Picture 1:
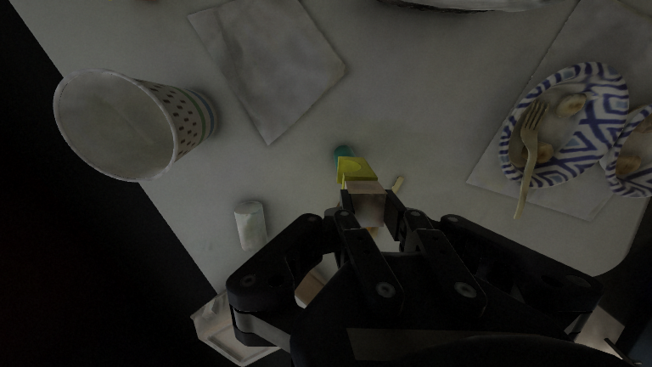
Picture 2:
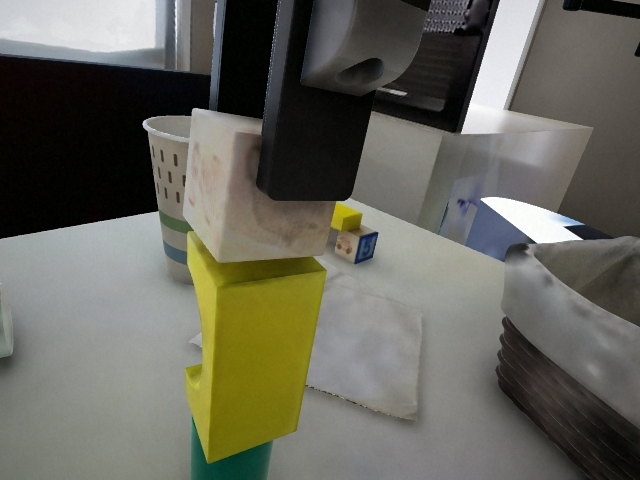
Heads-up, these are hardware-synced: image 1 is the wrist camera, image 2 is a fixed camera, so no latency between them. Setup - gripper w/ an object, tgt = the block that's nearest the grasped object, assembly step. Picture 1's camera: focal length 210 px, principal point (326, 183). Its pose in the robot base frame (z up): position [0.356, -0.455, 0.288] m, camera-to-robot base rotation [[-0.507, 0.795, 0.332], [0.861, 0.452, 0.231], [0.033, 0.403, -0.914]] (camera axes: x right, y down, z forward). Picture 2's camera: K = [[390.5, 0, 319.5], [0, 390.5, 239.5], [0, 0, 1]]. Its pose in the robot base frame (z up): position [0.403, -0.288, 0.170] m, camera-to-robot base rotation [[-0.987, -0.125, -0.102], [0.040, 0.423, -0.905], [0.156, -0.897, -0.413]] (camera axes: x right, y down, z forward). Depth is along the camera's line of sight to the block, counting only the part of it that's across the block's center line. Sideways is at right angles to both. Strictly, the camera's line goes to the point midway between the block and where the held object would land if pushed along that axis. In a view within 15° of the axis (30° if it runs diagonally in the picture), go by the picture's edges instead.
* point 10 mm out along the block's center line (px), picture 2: (258, 216)
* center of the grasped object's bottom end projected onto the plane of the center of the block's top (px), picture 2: (250, 251)
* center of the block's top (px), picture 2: (255, 250)
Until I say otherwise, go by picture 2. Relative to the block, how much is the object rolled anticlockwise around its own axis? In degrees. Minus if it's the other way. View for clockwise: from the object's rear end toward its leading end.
3
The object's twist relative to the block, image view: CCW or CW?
CCW
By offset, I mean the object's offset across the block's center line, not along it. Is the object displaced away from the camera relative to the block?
No
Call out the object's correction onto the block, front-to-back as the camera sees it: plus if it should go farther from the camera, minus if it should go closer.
+0.9 mm
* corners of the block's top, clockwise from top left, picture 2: (186, 231), (281, 224), (329, 270), (216, 286)
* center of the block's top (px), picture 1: (359, 192)
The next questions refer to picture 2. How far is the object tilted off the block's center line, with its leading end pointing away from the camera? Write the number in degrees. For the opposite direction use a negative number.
-3
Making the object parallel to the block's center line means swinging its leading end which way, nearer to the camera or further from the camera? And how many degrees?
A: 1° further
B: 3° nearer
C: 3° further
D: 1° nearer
C
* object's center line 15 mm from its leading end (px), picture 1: (363, 203)
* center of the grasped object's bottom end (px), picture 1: (360, 196)
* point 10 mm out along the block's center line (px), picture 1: (361, 197)
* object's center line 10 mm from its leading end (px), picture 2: (257, 199)
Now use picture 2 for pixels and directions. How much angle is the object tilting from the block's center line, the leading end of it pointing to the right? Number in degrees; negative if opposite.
-4
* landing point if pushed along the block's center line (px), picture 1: (359, 193)
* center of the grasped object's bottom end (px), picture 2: (251, 235)
